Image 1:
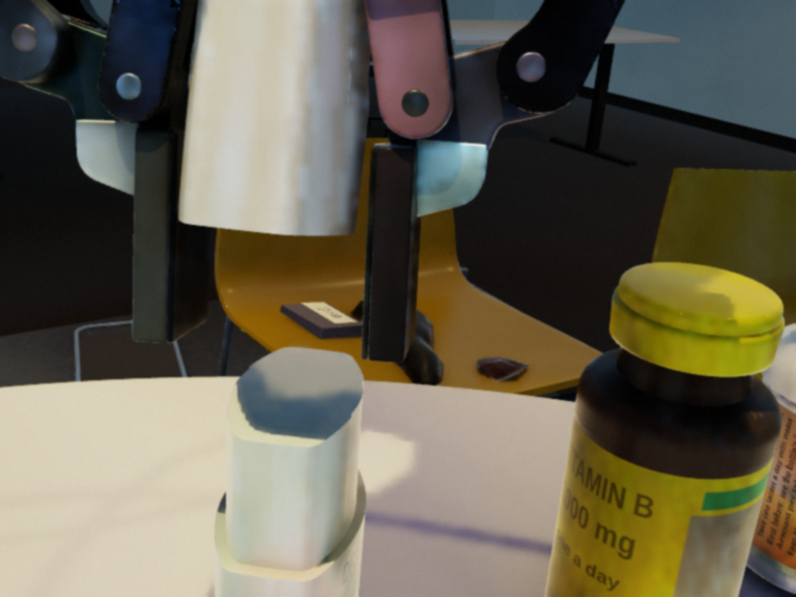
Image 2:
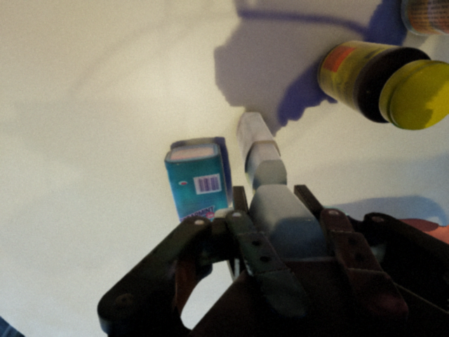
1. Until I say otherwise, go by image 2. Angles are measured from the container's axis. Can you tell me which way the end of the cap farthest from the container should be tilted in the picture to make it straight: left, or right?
Left
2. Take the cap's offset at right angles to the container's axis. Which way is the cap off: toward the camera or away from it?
Away from the camera, 1 mm.
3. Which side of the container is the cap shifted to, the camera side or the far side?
The far side, 1 mm.
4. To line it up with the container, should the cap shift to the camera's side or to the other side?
the camera's side
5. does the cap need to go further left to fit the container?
no
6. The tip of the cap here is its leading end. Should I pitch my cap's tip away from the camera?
No.
